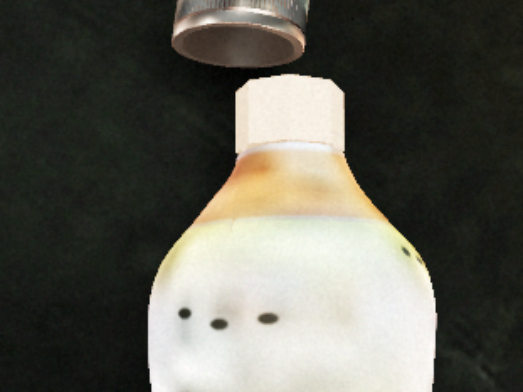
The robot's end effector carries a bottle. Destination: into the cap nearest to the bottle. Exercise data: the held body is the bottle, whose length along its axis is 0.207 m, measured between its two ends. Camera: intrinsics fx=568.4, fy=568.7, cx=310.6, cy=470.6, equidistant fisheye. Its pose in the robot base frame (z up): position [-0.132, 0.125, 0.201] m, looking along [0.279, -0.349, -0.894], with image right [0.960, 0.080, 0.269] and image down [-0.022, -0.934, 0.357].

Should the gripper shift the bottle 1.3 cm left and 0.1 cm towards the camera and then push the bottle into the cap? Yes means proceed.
No. Swing the bottle's back end 5° left, pivoting on its leading end. Then make that move, and slide it straight in.

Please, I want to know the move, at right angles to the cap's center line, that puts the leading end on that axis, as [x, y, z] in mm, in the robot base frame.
[-13.0, 0.0, -1.0]

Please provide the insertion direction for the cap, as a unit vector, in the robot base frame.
[0.00, 1.00, 0.01]
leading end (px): (289, 90)
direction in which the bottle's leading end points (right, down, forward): [0.00, -0.94, -0.35]
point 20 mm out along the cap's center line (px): (229, 123)
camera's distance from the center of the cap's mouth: 14.5 cm
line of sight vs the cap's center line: 69°
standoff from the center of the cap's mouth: 1.0 cm
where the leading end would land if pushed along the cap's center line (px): (293, 52)
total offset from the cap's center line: 1.3 cm
